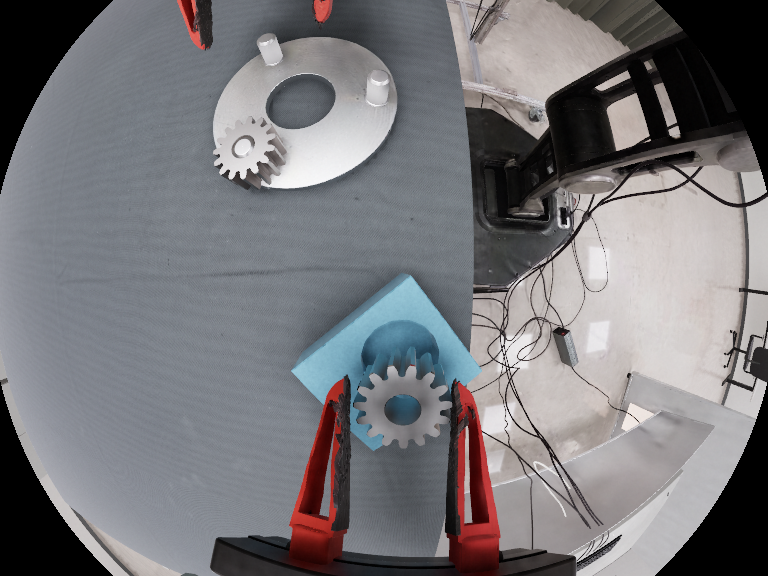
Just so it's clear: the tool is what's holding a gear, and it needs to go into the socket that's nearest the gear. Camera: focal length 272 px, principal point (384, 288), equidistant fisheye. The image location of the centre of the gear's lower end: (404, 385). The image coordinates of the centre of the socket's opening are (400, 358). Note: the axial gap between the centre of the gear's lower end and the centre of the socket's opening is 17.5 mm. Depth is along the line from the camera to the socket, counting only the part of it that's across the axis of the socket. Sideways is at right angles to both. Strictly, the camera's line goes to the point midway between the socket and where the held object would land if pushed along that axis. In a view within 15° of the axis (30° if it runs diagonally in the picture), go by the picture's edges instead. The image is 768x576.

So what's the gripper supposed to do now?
Swing the gear's tail end 10° right and 4° to the far side, pivoting on its leading end. Move the gear 3.3 mm right and 7.7 mm to the near side. Then slide it straight in.
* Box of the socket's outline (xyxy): [360, 319, 438, 393]
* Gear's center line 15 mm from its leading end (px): (403, 399)
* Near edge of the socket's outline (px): (386, 322)
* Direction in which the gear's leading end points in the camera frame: [0.10, -0.08, 0.99]
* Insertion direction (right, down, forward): [-0.08, -0.09, 0.99]
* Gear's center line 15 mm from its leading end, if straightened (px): (409, 399)
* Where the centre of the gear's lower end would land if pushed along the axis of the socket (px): (399, 372)
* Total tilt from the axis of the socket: 11°
